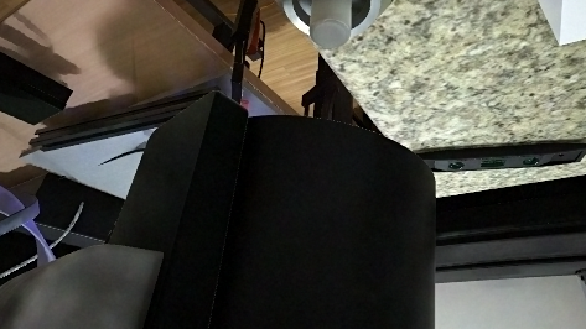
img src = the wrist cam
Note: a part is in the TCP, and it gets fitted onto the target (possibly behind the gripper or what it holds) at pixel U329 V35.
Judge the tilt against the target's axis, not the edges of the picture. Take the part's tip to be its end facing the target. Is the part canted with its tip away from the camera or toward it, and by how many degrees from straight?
Tip toward the camera, 2°
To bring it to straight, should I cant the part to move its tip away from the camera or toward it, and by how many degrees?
Tip away from the camera, 2°
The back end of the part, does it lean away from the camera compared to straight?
Yes
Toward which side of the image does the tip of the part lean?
Right
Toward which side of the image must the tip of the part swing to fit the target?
Left
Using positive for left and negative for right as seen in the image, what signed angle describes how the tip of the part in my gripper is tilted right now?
-7°
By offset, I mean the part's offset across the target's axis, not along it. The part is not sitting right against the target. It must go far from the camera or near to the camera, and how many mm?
Near to the camera, by 6.2 mm.
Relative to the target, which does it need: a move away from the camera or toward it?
toward
